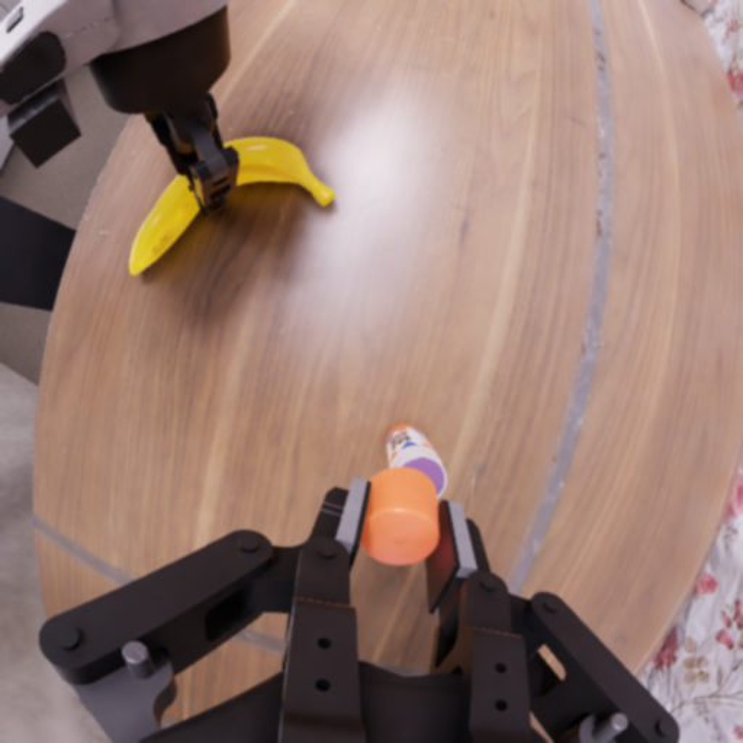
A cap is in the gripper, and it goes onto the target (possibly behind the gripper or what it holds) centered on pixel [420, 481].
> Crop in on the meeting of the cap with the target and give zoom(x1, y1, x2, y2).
zoom(310, 420, 460, 570)
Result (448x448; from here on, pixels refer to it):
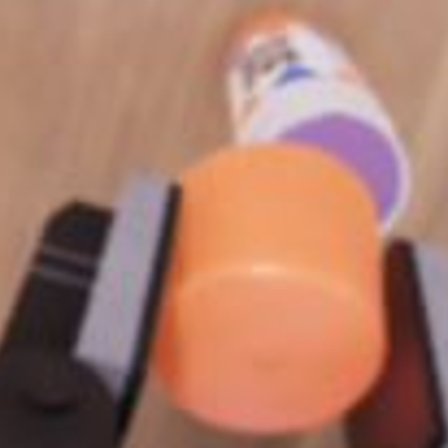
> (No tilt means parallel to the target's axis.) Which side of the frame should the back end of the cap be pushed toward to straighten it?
Right
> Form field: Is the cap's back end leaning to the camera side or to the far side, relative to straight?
The back end leans 15° to the far side.
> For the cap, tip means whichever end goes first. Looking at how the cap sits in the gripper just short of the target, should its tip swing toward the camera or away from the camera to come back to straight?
Its tip should swing 15° away from the camera.
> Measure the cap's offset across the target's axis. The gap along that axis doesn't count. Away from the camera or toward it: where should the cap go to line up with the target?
Away from it
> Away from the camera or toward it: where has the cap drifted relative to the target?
Toward it
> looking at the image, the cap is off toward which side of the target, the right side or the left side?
the left side
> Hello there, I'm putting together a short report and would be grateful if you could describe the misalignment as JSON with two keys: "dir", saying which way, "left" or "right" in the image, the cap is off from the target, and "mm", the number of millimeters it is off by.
{"dir": "left", "mm": 9.7}
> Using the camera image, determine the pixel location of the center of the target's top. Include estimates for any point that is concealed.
(329, 184)
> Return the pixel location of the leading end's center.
(270, 228)
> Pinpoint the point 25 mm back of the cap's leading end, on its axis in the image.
(264, 359)
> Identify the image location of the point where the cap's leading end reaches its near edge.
(238, 143)
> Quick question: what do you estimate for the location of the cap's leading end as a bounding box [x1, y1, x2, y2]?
[164, 140, 376, 307]
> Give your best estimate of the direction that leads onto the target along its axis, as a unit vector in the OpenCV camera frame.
[0.01, 0.00, 1.00]
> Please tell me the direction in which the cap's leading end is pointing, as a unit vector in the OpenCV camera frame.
[0.09, -0.29, 0.95]
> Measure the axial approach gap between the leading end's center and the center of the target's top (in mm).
29.5 mm
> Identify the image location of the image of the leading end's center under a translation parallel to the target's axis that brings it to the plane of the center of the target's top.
(258, 165)
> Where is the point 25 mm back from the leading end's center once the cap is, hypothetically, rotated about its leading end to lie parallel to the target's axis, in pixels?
(285, 305)
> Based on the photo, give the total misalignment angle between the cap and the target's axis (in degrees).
17°
